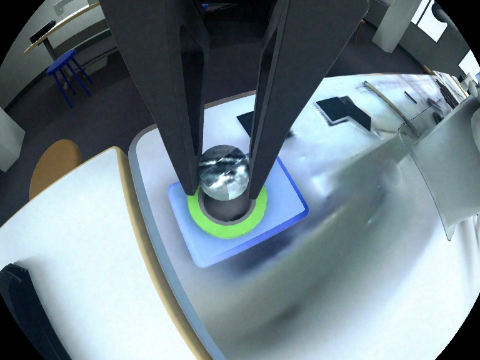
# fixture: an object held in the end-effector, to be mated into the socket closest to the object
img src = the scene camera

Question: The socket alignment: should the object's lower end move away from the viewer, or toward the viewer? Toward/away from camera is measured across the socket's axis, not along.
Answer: Toward
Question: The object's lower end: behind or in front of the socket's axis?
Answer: Behind
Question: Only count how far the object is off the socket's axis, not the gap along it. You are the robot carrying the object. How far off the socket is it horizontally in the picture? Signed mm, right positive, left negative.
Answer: -1 mm
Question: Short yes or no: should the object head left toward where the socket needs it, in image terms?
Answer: No
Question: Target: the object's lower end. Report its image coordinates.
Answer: (224, 176)
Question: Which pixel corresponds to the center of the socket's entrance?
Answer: (227, 196)
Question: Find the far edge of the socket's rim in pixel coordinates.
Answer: (226, 172)
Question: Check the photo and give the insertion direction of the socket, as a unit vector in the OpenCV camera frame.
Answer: [-0.06, 0.37, 0.93]
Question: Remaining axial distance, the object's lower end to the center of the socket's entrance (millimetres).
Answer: 5 mm
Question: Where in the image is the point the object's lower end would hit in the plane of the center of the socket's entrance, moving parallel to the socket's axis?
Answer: (224, 180)
